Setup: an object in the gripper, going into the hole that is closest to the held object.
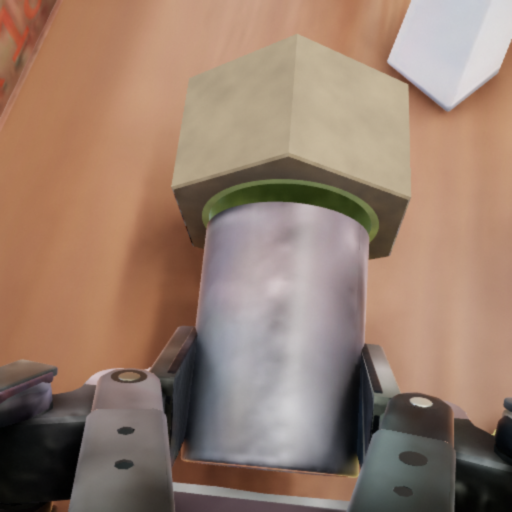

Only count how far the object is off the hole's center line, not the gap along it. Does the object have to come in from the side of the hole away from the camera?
No
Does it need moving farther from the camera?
Yes.
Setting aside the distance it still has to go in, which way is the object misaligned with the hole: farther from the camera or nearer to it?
Nearer
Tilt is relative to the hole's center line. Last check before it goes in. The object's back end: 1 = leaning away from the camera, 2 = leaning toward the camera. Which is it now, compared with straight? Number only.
1
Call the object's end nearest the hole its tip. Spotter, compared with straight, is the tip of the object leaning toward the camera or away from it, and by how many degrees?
Toward the camera, 3°
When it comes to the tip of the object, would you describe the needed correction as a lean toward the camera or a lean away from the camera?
Away
